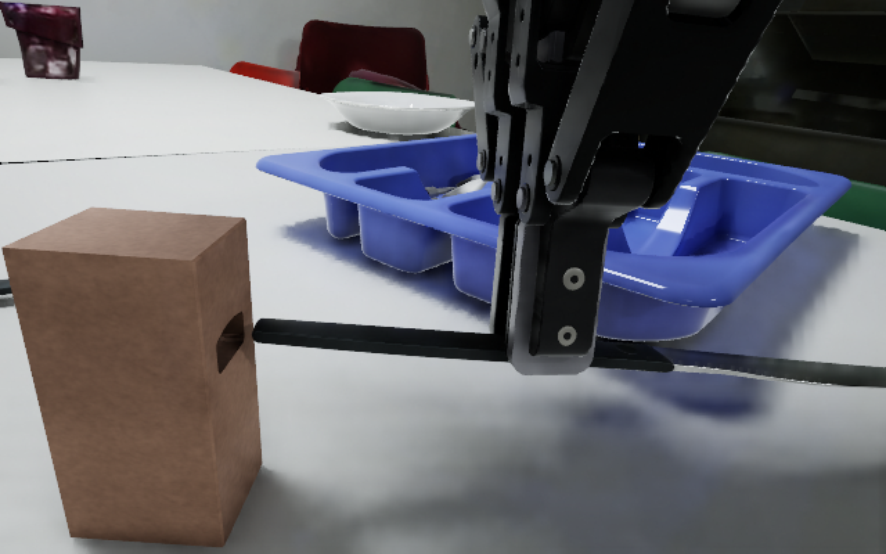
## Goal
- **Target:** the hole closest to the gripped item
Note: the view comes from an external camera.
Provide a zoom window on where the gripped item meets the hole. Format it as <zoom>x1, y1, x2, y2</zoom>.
<zoom>180, 200, 440, 460</zoom>
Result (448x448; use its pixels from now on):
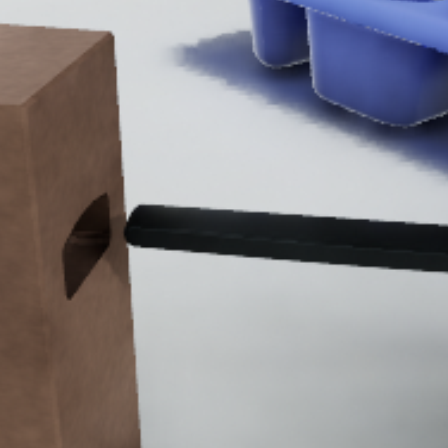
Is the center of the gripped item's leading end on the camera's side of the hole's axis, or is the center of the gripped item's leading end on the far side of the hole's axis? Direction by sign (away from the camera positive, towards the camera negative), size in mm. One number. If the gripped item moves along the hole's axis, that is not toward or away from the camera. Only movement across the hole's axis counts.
+6.1
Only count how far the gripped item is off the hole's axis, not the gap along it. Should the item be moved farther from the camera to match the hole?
No
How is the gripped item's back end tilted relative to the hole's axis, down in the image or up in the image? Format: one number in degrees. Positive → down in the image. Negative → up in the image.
0
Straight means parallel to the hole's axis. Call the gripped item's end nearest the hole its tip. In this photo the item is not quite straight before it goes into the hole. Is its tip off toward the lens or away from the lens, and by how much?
Toward the lens, 11°
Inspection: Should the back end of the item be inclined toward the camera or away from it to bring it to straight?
The back end should be inclined 11° toward the camera.
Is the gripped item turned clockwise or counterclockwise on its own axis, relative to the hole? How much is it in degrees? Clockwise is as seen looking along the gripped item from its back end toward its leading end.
clockwise, 7 degrees
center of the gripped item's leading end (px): [126, 223]
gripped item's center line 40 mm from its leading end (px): [400, 242]
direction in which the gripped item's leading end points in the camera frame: [-0.98, -0.09, -0.20]
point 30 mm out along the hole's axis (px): [305, 255]
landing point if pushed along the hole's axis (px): [105, 221]
